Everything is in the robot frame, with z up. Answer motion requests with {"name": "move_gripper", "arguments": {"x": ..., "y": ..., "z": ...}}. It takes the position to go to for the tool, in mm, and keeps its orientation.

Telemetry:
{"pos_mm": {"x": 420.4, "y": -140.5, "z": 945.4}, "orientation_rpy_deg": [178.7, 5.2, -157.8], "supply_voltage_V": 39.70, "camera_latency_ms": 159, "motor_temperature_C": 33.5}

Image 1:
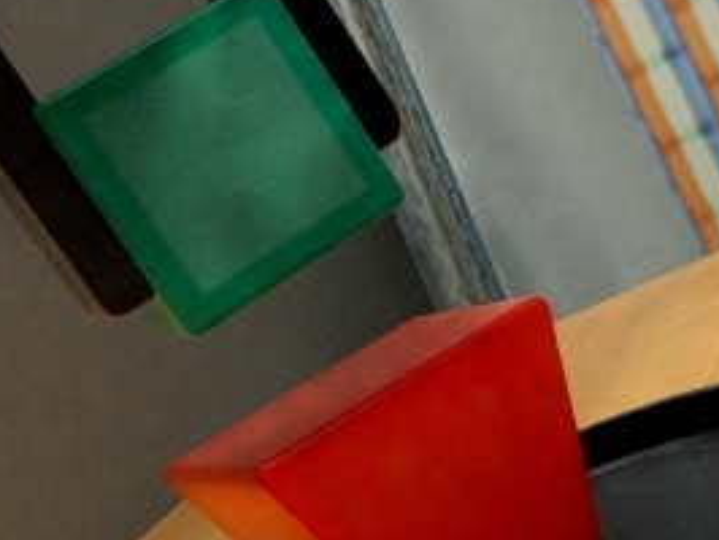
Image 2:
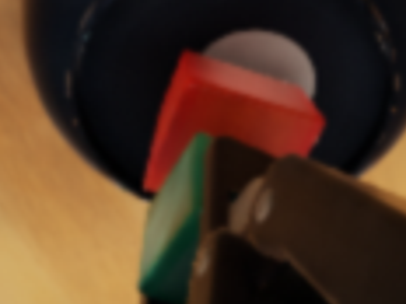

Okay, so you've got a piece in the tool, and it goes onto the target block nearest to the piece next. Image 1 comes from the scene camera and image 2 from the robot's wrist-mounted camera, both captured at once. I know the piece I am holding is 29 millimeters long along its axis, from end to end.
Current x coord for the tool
420.4
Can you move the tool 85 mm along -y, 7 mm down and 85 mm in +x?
{"name": "move_gripper", "arguments": {"x": 505.4, "y": -225.5, "z": 938.4}}
